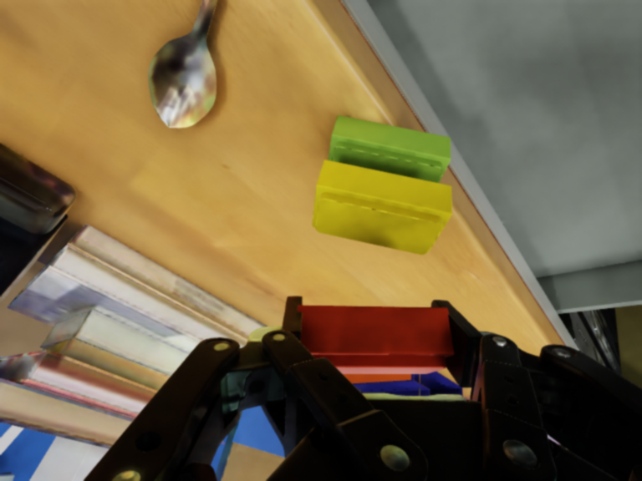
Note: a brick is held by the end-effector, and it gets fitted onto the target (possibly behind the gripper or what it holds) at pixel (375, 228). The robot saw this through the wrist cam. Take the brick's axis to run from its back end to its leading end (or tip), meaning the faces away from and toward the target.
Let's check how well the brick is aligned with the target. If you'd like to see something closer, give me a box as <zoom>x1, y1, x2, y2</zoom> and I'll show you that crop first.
<zoom>280, 140, 530, 390</zoom>
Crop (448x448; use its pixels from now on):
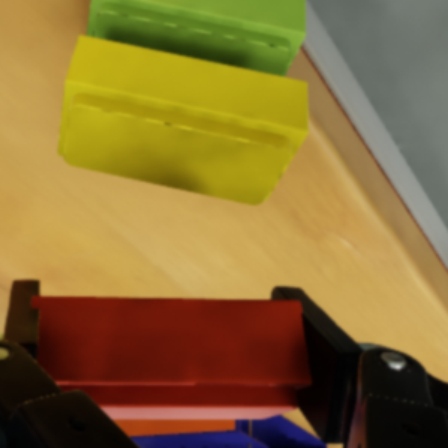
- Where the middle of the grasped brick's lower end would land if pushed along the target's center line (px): [172, 193]
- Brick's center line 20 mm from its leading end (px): [160, 396]

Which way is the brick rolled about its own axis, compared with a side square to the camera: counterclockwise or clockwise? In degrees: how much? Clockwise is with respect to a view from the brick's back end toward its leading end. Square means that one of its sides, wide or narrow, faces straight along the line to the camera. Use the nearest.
Clockwise, 12 degrees
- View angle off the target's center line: 51 degrees
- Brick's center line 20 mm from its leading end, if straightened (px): [144, 391]
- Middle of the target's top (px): [170, 158]

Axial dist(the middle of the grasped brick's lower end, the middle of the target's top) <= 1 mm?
No

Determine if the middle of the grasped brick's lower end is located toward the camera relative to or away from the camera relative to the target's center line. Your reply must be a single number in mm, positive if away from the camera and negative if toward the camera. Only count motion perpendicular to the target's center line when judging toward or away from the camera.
16

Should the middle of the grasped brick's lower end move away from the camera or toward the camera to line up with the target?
Toward

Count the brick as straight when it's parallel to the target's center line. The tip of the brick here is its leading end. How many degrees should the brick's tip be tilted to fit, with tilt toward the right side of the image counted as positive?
11°

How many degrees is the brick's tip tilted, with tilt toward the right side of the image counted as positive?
-11°
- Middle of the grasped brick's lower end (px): [155, 314]
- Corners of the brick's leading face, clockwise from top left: [31, 295], [301, 299], [256, 330], [29, 327]
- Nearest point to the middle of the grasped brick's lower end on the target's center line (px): [152, 285]
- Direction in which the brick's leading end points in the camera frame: [0.00, -0.89, 0.45]
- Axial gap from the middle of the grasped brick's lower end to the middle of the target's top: 39 mm

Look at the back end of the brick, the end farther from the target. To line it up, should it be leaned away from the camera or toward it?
Toward it

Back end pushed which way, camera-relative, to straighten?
Toward the camera.
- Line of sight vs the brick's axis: 76 degrees
